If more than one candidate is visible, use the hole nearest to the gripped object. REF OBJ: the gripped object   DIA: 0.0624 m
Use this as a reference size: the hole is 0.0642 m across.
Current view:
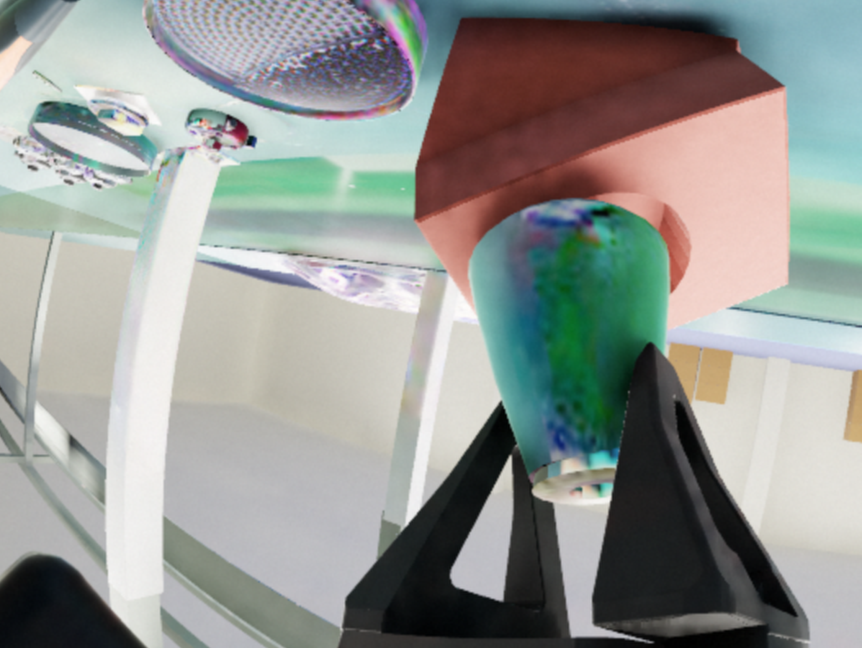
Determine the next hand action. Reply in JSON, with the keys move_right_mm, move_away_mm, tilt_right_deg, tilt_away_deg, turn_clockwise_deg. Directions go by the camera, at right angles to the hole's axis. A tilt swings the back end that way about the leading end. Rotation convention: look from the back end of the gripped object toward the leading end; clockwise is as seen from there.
{"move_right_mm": 10.7, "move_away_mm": 16.3, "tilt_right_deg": 10, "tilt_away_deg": -6, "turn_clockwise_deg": 0}

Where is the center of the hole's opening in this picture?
[605, 270]

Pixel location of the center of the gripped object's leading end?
[568, 264]

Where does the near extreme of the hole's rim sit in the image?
[580, 199]

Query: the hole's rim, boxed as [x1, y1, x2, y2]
[513, 192, 691, 332]

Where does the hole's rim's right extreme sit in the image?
[690, 238]

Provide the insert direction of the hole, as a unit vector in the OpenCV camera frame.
[-0.21, -0.71, 0.67]

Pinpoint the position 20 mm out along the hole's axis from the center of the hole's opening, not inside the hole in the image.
[621, 310]

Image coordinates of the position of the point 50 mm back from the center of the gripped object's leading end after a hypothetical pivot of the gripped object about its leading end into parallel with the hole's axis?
[610, 391]

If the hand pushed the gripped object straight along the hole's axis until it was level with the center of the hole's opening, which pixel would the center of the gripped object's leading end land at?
[562, 247]
